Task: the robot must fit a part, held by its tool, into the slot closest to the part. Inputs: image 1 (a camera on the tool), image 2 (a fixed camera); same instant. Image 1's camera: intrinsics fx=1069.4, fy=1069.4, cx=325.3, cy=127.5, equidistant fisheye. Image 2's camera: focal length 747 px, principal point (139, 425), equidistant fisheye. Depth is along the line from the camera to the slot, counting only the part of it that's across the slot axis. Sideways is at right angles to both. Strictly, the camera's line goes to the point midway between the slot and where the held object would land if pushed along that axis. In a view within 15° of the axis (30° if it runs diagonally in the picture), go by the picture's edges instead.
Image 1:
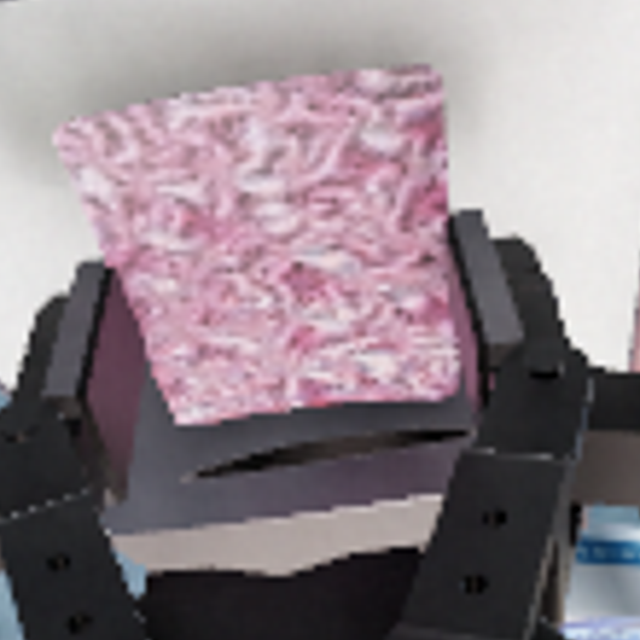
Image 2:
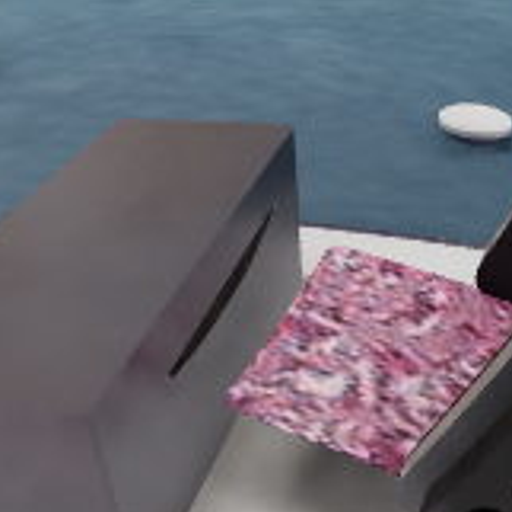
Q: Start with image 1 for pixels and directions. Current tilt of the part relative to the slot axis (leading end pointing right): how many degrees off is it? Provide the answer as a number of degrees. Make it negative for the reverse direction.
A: -8

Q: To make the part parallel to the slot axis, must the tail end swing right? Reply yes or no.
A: no

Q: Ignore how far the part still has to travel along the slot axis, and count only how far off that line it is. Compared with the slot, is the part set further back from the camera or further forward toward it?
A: Further back

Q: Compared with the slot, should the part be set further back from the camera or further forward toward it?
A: Further forward

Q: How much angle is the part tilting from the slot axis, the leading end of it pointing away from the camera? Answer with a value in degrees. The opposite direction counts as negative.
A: -5

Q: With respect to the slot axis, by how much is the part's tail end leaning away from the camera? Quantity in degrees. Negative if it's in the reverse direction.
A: +5

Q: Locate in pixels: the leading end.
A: (317, 408)

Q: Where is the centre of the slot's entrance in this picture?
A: (328, 449)

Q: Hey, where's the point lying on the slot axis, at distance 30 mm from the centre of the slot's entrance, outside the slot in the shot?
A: (295, 393)

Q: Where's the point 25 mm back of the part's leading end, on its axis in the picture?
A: (300, 338)

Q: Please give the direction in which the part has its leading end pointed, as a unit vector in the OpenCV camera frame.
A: [0.11, 0.71, 0.70]

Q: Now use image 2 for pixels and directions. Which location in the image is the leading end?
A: (281, 316)

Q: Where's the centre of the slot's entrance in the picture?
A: (230, 287)

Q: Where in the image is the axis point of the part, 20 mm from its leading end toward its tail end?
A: (382, 350)

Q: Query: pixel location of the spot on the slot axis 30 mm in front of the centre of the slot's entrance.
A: (388, 309)

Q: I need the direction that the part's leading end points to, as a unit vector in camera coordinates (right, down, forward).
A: [-0.86, -0.34, 0.37]

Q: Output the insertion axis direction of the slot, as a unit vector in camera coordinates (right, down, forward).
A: [-0.89, -0.18, 0.41]

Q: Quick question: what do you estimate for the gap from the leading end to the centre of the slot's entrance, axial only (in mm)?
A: 9.9

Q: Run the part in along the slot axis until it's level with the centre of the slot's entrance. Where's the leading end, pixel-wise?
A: (232, 309)

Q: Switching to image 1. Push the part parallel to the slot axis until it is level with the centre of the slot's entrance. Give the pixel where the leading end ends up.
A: (327, 426)

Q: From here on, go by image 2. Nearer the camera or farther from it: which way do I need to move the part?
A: Nearer the camera.

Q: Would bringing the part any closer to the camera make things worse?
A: No
